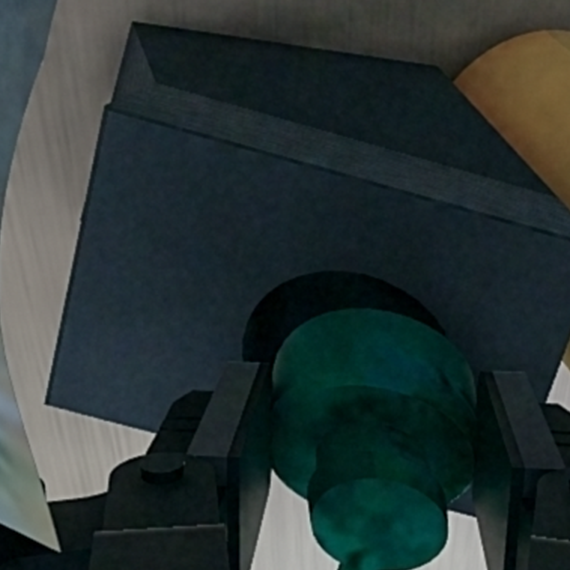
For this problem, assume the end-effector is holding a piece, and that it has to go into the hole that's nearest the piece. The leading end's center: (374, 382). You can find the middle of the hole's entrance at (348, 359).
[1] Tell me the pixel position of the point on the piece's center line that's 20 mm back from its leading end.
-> (376, 455)
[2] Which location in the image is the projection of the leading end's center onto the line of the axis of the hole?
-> (348, 371)
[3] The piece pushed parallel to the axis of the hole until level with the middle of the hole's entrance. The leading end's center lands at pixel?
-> (374, 370)
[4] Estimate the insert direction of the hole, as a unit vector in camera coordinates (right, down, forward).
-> [0.02, -0.31, 0.95]
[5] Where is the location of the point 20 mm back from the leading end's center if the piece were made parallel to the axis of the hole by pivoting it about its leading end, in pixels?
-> (375, 431)
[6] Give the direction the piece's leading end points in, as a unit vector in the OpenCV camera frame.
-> [0.01, -0.52, 0.86]
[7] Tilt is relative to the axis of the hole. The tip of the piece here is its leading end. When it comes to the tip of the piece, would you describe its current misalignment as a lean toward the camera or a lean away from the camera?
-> Toward
